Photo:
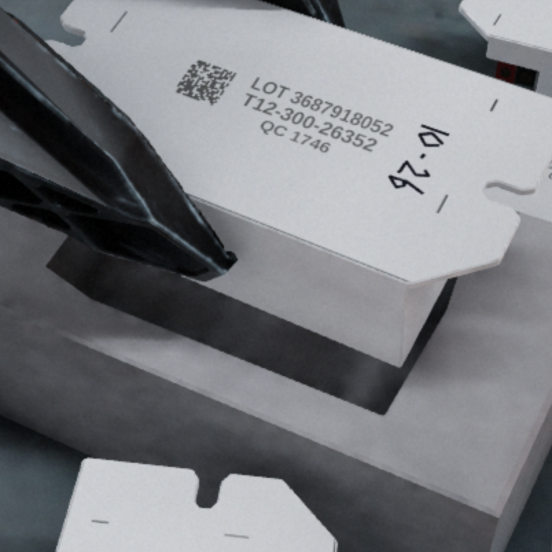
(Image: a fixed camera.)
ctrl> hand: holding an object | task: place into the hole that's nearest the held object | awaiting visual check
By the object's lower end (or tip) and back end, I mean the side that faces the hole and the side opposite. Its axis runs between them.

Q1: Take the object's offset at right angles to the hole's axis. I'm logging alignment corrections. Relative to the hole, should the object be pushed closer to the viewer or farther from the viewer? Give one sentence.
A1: It should be pushed closer to the viewer.

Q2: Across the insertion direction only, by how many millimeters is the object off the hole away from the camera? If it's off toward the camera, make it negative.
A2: +5.8 mm

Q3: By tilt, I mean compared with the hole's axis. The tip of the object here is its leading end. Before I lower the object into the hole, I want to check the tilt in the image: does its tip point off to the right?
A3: Yes

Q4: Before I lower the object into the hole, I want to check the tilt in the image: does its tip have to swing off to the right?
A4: No

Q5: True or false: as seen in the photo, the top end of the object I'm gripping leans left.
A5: True

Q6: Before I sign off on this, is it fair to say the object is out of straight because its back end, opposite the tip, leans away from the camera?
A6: No

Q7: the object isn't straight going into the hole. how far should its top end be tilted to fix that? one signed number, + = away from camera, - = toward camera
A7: +13°

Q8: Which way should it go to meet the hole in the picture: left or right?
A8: Left
